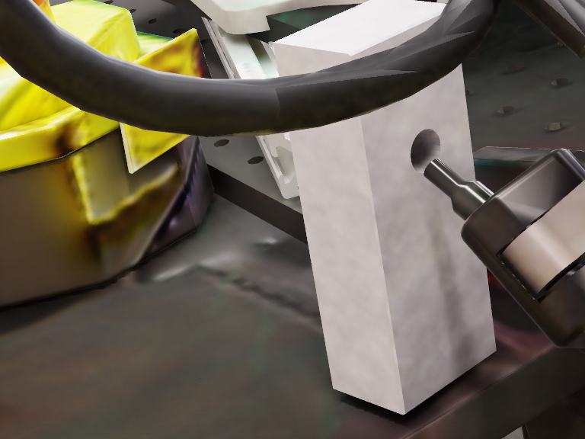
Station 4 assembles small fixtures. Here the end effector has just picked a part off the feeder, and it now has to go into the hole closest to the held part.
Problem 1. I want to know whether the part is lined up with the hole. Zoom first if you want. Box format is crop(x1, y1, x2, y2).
crop(370, 100, 480, 210)
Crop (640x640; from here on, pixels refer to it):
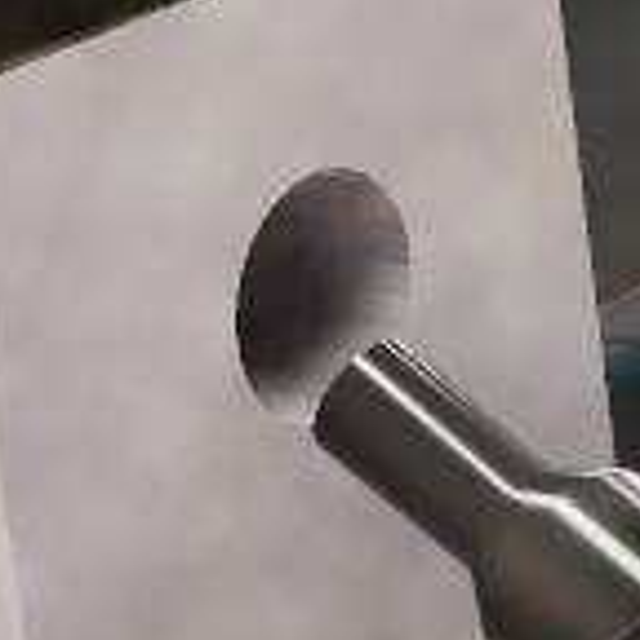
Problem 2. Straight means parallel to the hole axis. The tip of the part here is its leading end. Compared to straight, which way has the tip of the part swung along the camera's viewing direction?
Toward the camera
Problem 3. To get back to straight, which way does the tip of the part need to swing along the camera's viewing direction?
Away from the camera
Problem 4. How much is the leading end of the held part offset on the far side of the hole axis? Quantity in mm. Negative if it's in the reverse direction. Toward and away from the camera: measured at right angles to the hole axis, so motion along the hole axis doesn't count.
-1.4
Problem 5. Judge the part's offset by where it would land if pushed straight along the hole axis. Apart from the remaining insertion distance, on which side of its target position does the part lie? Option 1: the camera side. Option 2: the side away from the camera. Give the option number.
1
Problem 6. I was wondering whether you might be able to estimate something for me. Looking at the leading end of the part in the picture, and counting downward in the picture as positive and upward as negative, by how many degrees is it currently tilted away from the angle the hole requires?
-24°
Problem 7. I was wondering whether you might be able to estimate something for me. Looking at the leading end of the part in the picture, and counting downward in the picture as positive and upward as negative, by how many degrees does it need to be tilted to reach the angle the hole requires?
+24°
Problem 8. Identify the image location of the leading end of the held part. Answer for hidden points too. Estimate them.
(363, 396)
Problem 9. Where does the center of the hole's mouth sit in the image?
(324, 296)
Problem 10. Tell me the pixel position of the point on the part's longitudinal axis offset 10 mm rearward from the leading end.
(520, 525)
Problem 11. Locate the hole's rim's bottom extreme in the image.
(296, 425)
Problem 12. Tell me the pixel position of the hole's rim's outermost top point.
(352, 168)
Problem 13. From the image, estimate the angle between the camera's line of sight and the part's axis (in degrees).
61°
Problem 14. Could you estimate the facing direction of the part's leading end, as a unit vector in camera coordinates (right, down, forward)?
[-0.63, -0.58, 0.52]
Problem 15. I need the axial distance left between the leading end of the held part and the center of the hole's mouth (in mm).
4.5 mm
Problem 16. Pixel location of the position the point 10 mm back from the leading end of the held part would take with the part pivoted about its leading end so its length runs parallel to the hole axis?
(538, 433)
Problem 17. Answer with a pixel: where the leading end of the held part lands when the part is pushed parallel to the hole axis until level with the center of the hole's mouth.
(285, 379)
